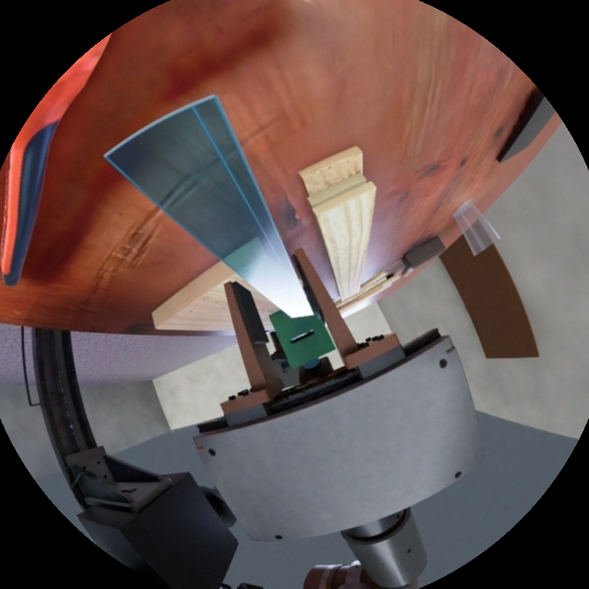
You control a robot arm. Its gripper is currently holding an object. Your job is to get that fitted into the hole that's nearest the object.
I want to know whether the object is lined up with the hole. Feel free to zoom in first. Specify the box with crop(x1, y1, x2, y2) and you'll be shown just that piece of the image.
crop(250, 260, 350, 360)
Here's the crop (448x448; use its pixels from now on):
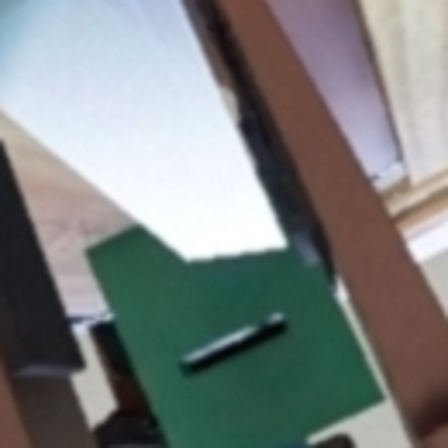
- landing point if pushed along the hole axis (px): [237, 252]
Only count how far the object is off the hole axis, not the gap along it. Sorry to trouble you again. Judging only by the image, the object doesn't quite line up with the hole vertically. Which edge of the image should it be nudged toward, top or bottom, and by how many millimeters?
Bottom, 32 mm
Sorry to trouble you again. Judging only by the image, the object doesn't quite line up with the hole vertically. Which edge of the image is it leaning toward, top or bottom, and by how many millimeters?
Top, 32 mm
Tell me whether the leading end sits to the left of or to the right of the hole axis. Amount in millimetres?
right, 2 mm
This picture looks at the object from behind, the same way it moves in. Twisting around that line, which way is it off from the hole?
Clockwise.
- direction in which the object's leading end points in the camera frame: [0.14, 0.22, 0.96]
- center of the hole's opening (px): [232, 346]
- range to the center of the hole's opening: 33.4 cm
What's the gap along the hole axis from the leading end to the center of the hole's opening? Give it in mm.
Can't tell exactly from nearly end-on: roughly 0 to 19 mm. A look from the side would settle it.
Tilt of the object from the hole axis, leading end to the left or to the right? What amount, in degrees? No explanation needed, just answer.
left, 1 degree
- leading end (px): [236, 251]
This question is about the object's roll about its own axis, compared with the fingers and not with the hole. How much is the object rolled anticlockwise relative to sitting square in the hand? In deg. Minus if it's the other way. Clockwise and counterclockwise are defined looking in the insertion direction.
-16
